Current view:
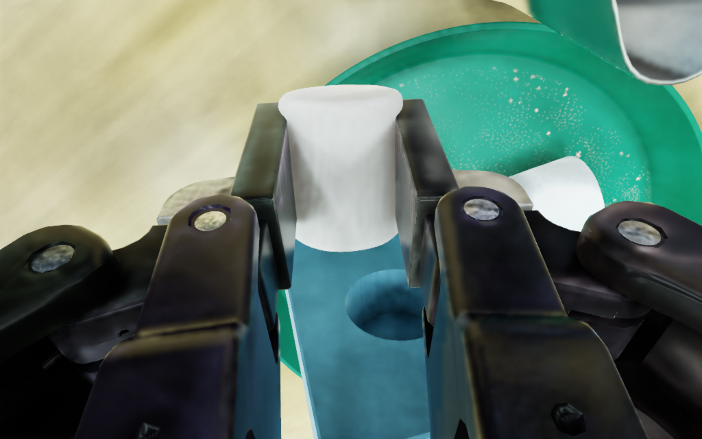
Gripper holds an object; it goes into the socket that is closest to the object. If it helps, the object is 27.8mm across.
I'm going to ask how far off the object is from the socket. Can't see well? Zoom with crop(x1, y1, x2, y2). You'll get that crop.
crop(90, 9, 520, 439)
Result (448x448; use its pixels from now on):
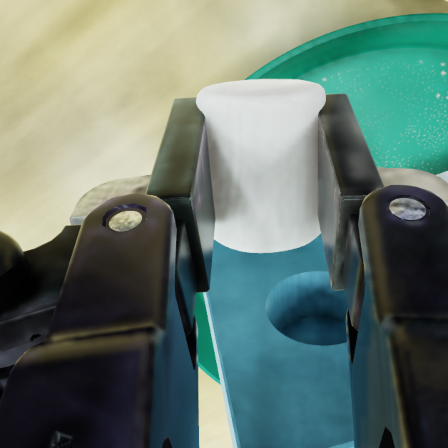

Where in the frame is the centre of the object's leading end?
(266, 227)

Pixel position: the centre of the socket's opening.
(320, 304)

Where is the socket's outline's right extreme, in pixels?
(375, 304)

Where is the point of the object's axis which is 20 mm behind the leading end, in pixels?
(263, 145)

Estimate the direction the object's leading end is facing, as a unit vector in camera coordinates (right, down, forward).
[0.04, 0.91, 0.42]

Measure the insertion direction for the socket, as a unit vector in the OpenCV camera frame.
[0.04, 0.86, 0.50]

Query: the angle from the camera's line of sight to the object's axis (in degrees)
64.1

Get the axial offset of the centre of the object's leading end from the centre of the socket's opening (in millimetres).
31.1

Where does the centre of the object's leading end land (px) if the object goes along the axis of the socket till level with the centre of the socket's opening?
(271, 325)

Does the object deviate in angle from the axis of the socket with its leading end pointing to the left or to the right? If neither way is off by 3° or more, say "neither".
neither

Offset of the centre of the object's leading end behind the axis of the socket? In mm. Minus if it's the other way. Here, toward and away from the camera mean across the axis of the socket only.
-8.5

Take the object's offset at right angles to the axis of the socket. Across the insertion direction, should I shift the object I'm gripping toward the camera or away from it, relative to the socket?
I should shift it away from the camera.

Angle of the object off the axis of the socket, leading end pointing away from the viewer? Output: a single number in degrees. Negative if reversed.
-5.4

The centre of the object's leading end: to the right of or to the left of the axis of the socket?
left
